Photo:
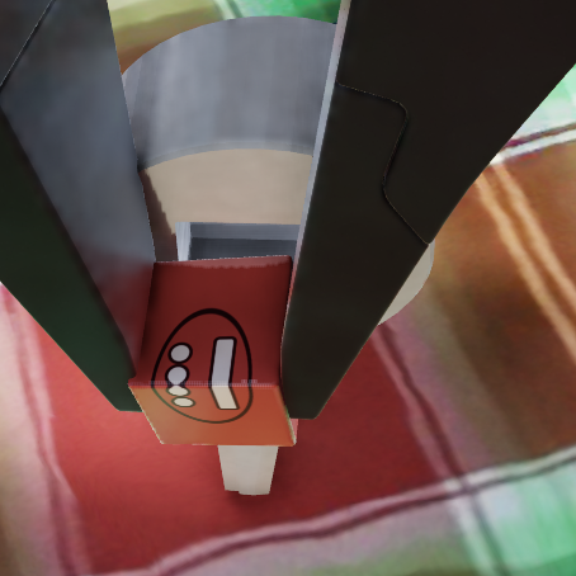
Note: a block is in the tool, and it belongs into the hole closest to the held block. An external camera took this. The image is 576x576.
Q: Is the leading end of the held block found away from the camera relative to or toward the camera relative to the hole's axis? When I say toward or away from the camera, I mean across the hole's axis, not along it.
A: Toward

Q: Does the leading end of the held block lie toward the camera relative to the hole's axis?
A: Yes

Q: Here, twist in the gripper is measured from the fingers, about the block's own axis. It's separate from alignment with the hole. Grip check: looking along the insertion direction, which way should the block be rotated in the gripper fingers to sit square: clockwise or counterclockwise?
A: Clockwise

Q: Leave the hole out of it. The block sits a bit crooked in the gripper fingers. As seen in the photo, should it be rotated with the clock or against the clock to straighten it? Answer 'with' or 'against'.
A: with

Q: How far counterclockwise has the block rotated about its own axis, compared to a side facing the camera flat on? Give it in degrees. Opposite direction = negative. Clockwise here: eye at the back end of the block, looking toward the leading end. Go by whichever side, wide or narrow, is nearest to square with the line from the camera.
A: 14.0

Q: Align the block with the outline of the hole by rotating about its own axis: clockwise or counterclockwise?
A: Clockwise

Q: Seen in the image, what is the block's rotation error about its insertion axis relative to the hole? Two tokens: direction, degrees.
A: anticlockwise 9.4
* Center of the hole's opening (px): (249, 265)
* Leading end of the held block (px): (229, 295)
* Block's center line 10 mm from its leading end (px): (220, 364)
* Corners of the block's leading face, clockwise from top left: (146, 260), (292, 252), (308, 327), (177, 330)
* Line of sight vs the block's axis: 58.2 degrees
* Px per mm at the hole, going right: 7.8
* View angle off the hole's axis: 55.7 degrees
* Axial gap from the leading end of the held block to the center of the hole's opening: 5.7 mm
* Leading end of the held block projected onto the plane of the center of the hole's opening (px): (234, 257)
